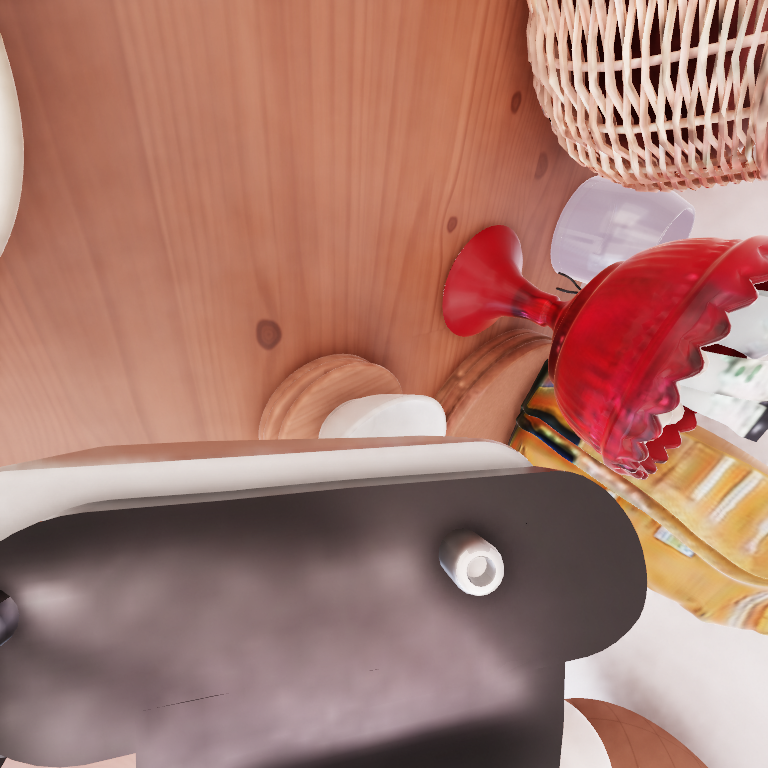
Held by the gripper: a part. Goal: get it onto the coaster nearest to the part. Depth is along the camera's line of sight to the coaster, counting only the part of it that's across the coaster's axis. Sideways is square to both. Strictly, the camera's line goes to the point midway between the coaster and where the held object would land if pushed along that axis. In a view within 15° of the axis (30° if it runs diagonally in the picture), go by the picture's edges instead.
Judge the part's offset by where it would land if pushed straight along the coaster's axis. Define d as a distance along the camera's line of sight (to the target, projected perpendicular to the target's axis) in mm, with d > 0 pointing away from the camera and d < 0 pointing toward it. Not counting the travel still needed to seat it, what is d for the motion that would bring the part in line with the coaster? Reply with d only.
7.3
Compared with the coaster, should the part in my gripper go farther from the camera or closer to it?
It should go farther from the camera.
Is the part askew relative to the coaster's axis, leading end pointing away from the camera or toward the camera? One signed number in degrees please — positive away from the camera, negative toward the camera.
-1
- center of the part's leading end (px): (348, 427)
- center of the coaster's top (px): (348, 429)
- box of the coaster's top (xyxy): [281, 366, 404, 486]
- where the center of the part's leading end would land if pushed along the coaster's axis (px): (344, 423)
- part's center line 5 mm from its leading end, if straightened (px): (352, 431)
